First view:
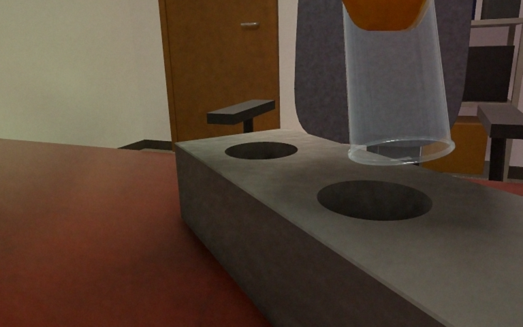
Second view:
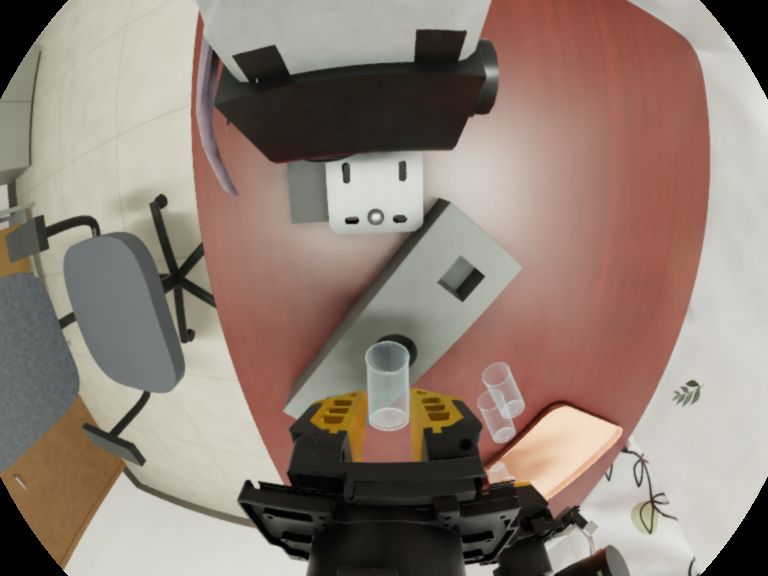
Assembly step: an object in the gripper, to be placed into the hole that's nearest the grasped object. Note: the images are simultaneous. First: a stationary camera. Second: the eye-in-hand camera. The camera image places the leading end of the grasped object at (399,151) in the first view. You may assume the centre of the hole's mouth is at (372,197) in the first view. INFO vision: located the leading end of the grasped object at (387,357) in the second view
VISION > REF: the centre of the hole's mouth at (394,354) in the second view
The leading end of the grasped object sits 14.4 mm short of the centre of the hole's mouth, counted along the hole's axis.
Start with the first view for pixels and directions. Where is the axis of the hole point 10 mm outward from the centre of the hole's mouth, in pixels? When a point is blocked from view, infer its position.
(374,167)

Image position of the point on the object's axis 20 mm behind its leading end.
(393,88)

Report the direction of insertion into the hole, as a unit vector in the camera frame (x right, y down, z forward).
[0.03, 0.96, 0.28]

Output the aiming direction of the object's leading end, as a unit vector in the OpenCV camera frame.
[0.16, 0.96, 0.23]

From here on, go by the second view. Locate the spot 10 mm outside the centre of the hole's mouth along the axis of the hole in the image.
(394,361)

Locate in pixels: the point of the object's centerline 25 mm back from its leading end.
(388,383)

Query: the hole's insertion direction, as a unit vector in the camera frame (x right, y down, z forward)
[0.01, -0.36, 0.93]

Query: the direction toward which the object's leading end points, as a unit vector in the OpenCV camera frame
[-0.01, -0.49, 0.87]

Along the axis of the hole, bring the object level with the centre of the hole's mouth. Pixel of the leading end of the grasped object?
(387,346)

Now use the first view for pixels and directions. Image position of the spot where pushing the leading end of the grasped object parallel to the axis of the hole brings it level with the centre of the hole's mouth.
(396,194)

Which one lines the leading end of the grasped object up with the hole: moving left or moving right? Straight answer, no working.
left

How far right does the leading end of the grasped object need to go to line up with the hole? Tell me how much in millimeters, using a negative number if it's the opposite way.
-7.2

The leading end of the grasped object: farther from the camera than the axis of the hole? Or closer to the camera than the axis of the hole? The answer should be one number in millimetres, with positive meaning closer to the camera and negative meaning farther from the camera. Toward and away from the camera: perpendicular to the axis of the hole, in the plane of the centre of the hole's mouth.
-4.6

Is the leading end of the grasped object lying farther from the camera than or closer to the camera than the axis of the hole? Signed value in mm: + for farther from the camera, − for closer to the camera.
4.6

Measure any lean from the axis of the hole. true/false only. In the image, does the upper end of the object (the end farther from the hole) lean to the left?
true

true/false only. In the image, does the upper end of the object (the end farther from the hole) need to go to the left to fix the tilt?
false

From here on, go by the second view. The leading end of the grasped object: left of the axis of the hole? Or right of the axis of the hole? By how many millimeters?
5.3 mm left

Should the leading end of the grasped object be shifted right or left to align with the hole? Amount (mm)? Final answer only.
5.3 mm right
